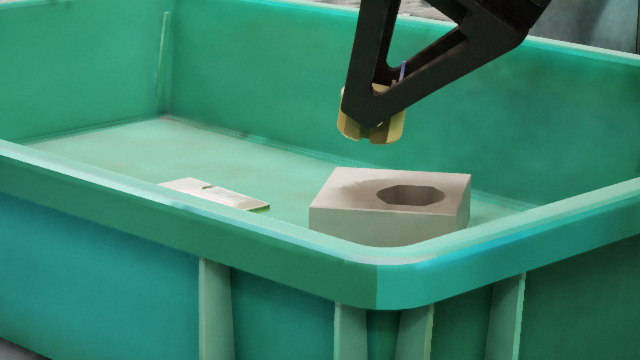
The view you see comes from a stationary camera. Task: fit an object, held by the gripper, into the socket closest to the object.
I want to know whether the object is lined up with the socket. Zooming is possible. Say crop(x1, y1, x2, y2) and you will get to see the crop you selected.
crop(240, 0, 480, 240)
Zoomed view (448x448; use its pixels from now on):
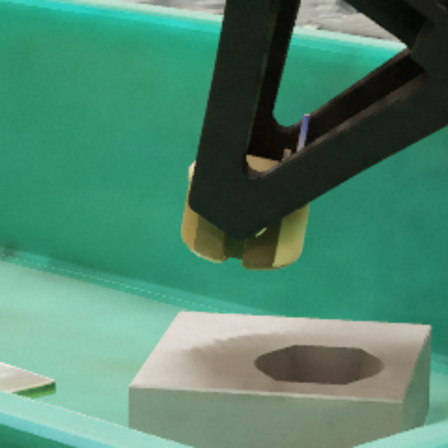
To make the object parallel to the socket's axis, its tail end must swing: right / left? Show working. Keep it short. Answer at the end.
Leading end at (239, 252)
20 mm back along its center line: (254, 166)
If it were straight, that would be at (240, 162)
The difference has a component of 13.9 px right
At about 4.63 px/mm, that's 13.9 / 4.63 = 3.0 mm
Its tail end leans asin(3.0 / 20) = 9° that way, so its leading end points left
So: Left
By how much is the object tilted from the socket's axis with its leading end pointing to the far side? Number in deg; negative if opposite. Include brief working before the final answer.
If it were straight, the object would be seen about 76° from end-on
It's seen about 71° from end-on
Its tail end leans 76 - 71 = 5° to the near side, so its leading end points to the far side
So: 5
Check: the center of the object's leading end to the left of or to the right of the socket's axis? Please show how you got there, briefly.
Leading end at (239, 252), socket at (319, 364)
Gap along the axis ≈ 23.7 mm
Pushed straight in, it lands at (237, 357)
Its miss has a component of 81.9 px left
Scale that way ≈ 4.57 px/mm
Offset = 81.9 / 4.57 = 17.9 mm
So: Left
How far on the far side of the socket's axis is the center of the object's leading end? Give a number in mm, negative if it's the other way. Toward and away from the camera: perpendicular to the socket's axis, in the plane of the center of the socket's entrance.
4.1
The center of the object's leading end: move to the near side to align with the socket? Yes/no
Yes
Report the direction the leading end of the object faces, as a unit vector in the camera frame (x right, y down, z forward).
[-0.16, 0.92, 0.35]
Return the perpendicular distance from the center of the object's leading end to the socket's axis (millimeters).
18.4 mm
